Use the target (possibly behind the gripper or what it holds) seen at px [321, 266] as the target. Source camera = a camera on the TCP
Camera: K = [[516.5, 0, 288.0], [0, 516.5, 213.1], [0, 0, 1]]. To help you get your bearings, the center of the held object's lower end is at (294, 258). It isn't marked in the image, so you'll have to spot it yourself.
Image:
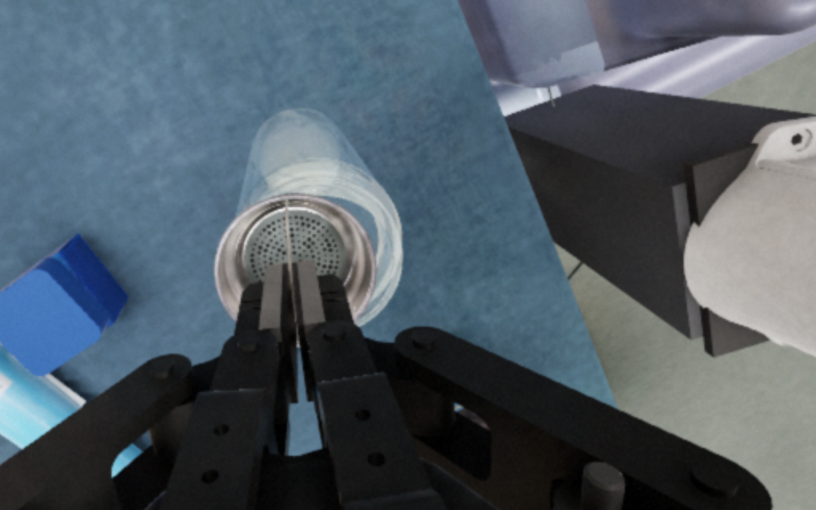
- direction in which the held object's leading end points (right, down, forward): [0.00, -0.24, 0.97]
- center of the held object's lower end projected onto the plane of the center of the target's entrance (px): (294, 253)
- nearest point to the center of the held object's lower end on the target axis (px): (322, 271)

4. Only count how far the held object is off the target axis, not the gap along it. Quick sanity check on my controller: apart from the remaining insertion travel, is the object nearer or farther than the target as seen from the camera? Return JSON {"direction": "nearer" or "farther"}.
{"direction": "nearer"}

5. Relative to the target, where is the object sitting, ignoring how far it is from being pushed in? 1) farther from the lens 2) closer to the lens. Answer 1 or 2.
2

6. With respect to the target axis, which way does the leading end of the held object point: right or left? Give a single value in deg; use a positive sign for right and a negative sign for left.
1

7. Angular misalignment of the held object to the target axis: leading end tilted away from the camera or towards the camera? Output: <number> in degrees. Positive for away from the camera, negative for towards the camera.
5

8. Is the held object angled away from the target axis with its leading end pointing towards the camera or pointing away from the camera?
away
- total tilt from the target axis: 5 deg
